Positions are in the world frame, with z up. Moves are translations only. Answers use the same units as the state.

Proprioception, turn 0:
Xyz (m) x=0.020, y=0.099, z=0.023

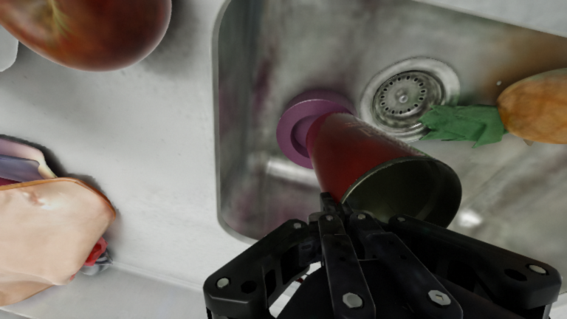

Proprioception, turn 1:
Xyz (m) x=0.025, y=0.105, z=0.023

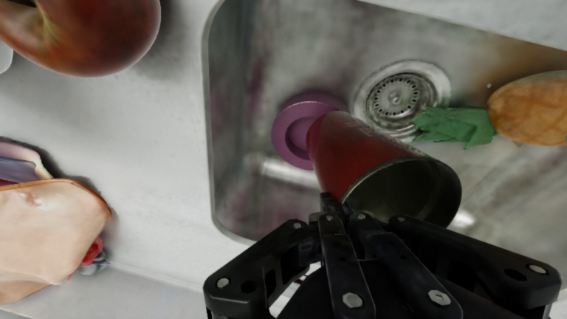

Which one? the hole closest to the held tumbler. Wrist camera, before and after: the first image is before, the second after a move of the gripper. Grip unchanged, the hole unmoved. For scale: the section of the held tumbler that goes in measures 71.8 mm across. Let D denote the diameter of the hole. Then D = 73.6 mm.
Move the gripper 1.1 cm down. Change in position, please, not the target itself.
x=0.000, y=0.000, z=-0.011

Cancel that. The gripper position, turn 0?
x=0.020, y=0.099, z=0.023
